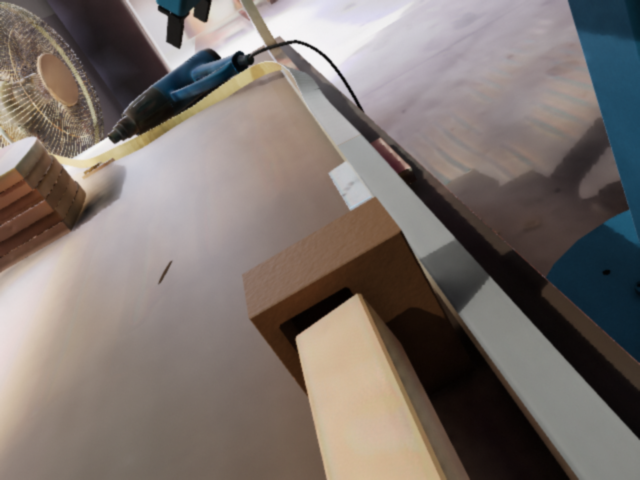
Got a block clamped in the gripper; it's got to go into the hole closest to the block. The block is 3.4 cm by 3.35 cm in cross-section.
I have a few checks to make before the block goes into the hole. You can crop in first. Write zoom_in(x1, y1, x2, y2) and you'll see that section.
zoom_in(170, 170, 470, 470)
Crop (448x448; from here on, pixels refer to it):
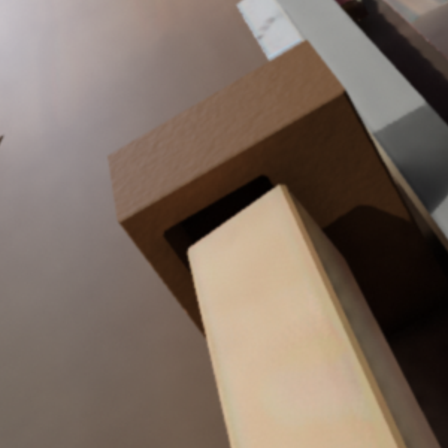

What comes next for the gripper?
Roll the block 6.6° clockwise, as seen from its rear end. Move the block 6.0 mm to the left and 0.6 mm further from the camera. Then push it straight in.

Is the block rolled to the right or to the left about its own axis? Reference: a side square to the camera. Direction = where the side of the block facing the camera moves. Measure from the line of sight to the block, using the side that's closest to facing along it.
Left
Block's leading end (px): [266, 254]
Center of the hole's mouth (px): [241, 245]
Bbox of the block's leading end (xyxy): [184, 180, 345, 323]
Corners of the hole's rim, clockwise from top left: [160, 232], [265, 172], [317, 256], [218, 312]
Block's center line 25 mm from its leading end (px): [286, 307]
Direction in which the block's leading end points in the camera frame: [-0.16, -0.40, 0.90]
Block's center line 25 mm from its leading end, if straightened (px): [288, 308]
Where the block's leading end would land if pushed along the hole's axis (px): [259, 236]
